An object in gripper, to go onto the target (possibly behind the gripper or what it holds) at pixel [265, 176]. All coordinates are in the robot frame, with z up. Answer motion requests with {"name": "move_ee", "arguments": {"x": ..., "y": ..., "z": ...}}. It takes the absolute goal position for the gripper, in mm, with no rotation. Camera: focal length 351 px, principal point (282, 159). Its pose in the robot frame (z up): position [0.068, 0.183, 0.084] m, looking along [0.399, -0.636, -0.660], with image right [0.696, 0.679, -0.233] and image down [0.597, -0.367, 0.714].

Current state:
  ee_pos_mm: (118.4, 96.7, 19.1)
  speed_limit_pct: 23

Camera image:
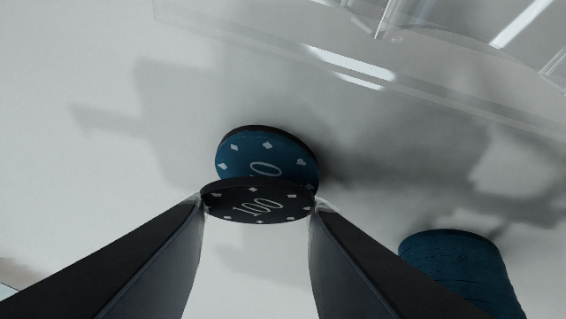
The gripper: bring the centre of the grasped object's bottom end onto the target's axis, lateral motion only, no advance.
{"name": "move_ee", "arguments": {"x": 119.2, "y": 95.3, "z": 19.1}}
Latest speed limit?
23%
